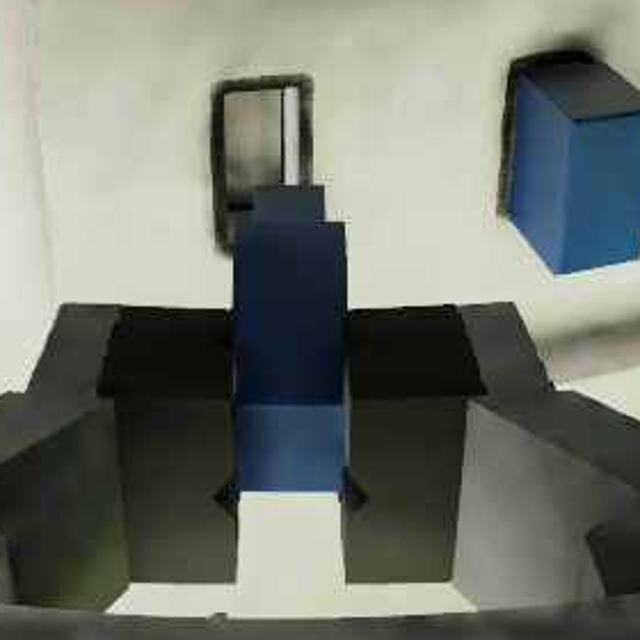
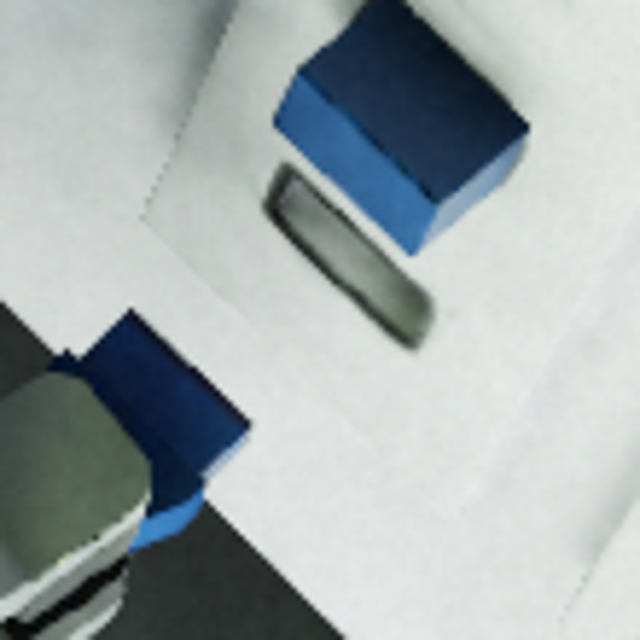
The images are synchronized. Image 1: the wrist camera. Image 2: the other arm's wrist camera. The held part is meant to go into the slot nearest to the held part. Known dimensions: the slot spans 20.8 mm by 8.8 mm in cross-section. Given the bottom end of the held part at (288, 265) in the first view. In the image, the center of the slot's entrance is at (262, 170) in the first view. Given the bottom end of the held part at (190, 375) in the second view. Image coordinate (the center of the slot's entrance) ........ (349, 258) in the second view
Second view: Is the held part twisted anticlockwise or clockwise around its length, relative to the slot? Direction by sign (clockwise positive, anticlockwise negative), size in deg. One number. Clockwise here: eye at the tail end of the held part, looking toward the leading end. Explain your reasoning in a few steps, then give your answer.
Across its leading end, its midline runs from (129, 317) to (251, 433)
Matched to the slot, that would run from (129, 317) to (251, 433)
So it's rolled about 0°
=> 0
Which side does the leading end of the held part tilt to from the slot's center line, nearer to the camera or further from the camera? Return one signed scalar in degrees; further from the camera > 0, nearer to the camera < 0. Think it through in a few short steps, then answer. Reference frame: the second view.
If it were straight, the held part would be seen about 61° from end-on
It's seen about 72° from end-on
Its tail end leans 72 - 61 = 11° further from the camera, so its leading end points nearer to the camera
=> -11
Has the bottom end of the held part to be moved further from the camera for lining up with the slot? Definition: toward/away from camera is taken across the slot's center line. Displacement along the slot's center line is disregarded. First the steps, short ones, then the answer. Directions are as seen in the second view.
The second view: leading end at (190, 375), slot at (349, 258)
The first view: leading end at (288, 265), slot at (262, 170)
Let g be the gap along the axis, d the offset away from the second view's camera, and s the offset downward in the second view
s ≈ -1.3 mm
In the second view it looks 20.8 mm out along the axis: 0.86 g + 0.51 d = 20.8
In the first view it looks -1.1 mm across the axis (right is positive): -0.86 d - 0.51 s = -1.1
Solving: g = 23.0 mm, d = 2.1 mm
=> no
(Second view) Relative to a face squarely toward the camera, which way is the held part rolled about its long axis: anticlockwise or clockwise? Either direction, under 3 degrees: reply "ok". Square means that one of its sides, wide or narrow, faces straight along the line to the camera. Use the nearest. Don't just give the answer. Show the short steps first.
Across its leading end, its midline runs from (129, 317) to (251, 433)
Square to the camera, that would run from (131, 313) to (249, 438)
So it's rolled about 10° anticlockwise
=> anticlockwise
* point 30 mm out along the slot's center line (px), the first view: (322, 317)
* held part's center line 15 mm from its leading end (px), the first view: (288, 360)
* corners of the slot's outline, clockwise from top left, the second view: (291, 172), (427, 304), (406, 344), (271, 212)
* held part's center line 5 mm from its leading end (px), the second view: (157, 406)
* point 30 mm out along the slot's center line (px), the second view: (161, 415)
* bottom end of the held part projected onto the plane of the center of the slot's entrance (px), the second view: (333, 255)
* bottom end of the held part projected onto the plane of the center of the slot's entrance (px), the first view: (247, 159)
